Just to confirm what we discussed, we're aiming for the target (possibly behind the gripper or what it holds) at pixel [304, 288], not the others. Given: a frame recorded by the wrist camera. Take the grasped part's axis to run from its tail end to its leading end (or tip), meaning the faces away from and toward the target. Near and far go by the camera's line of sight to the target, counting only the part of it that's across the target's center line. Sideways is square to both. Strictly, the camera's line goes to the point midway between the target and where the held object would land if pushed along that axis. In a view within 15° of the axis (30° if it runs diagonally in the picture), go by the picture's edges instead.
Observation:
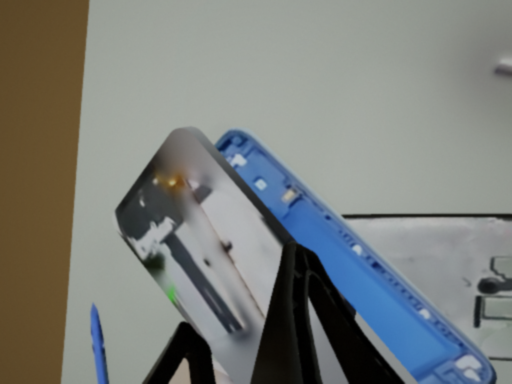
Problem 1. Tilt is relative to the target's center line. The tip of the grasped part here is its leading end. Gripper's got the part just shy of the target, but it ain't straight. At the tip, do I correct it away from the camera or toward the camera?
Away
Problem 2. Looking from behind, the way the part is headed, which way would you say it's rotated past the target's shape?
Clockwise.
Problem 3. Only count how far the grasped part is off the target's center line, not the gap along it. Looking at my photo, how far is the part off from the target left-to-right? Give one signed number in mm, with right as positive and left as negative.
-20.4 mm
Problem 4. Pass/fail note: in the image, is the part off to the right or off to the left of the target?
Off to the left
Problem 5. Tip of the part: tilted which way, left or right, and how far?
2° to the right
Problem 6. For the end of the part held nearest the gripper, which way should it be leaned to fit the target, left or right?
right
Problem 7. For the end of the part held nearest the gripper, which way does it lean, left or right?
left
